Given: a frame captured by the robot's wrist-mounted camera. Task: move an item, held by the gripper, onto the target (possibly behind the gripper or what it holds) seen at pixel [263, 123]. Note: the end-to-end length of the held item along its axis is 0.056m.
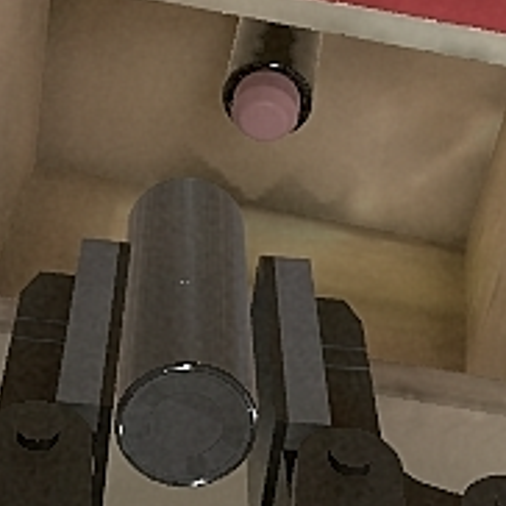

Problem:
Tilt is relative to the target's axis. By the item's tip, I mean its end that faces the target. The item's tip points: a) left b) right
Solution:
a

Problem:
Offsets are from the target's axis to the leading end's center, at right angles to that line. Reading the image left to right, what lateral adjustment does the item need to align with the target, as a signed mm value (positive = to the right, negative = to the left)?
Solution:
+9 mm

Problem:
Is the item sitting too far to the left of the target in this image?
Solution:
Yes

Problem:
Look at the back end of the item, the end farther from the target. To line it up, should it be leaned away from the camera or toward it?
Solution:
Away

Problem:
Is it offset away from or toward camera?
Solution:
Away
